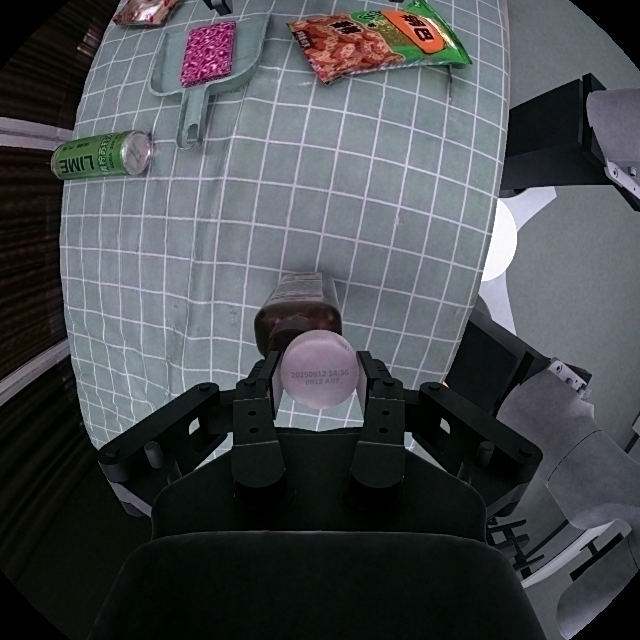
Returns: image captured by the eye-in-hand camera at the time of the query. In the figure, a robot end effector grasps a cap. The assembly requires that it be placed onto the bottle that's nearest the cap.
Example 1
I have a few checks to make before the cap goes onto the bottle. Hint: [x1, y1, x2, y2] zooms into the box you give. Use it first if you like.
[250, 270, 460, 480]
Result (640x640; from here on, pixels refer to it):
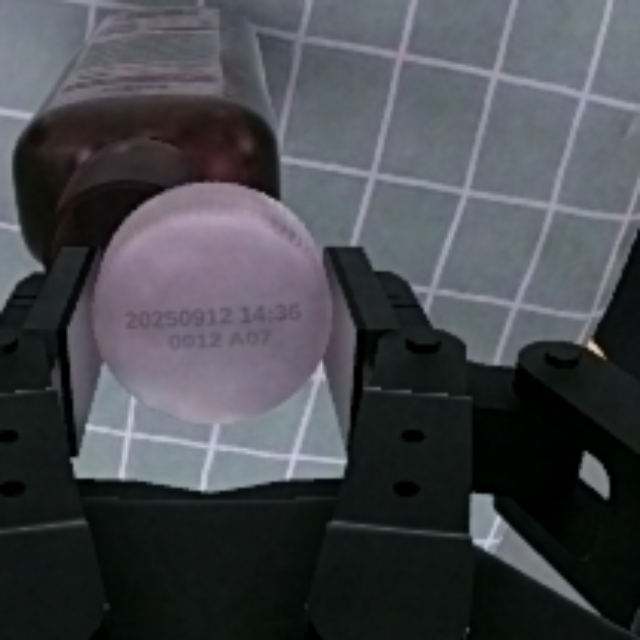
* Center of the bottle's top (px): (130, 262)
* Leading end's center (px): (212, 289)
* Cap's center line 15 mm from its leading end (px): (212, 324)
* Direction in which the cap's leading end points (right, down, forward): [0.00, -0.24, 0.97]
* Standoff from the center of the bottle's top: 7.4 mm
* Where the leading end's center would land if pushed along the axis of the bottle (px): (212, 270)

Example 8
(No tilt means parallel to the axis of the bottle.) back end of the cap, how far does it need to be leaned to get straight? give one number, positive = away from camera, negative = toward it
+6°

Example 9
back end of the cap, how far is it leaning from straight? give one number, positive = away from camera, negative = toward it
-6°

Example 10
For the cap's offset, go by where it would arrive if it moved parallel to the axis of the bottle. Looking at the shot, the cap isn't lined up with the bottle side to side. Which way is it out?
Right

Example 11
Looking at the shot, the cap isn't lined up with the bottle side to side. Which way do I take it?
Left
